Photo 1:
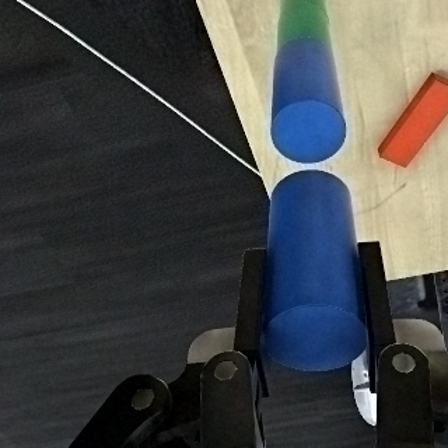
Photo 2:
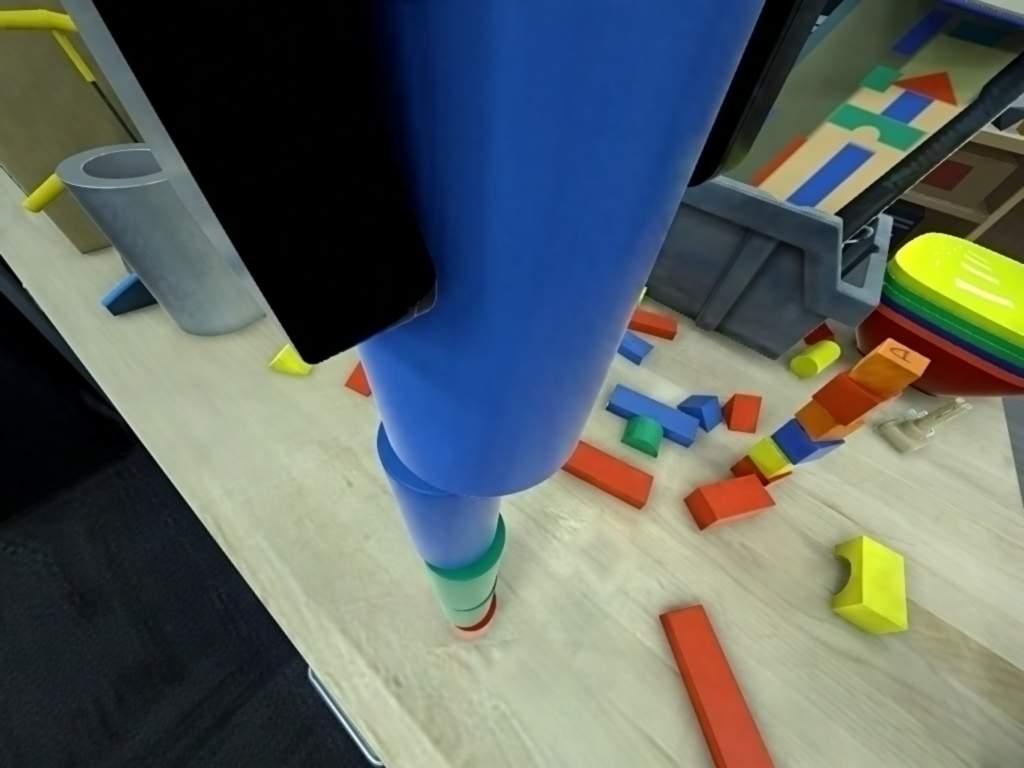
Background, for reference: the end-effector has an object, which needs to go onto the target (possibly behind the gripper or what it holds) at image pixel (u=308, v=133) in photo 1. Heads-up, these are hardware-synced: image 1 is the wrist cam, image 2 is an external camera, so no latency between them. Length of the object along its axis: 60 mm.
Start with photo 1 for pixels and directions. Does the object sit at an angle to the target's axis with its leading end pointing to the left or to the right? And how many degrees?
Right, 1°
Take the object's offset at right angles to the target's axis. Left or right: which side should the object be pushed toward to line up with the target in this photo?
right
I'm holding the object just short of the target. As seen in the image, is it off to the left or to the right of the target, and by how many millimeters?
To the left, 0.7 mm
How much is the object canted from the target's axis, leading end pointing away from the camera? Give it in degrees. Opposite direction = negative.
+1
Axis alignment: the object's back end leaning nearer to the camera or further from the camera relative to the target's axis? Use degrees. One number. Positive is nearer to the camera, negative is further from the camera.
+1
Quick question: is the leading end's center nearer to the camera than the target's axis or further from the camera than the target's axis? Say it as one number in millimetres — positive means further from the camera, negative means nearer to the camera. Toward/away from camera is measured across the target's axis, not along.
+13.2
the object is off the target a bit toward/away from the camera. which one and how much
away, 13.2 mm
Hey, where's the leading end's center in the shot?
[310, 201]
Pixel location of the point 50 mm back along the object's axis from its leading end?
[314, 312]
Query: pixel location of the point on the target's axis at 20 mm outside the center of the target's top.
[310, 164]
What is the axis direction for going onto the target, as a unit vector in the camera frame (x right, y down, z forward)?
[-0.02, -0.61, 0.79]
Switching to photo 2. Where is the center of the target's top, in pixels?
[446, 430]
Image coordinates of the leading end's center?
[486, 404]
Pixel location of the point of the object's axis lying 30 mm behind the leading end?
[493, 201]
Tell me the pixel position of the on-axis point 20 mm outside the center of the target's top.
[441, 370]
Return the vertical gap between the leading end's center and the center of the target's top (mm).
24.7 mm
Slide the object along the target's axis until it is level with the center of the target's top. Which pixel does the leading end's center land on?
[480, 476]
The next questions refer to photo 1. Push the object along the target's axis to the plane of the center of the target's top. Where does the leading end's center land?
[308, 161]
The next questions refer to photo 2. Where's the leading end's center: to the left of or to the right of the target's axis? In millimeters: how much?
Right, 7.1 mm
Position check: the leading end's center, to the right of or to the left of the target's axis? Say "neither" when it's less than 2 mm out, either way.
Right
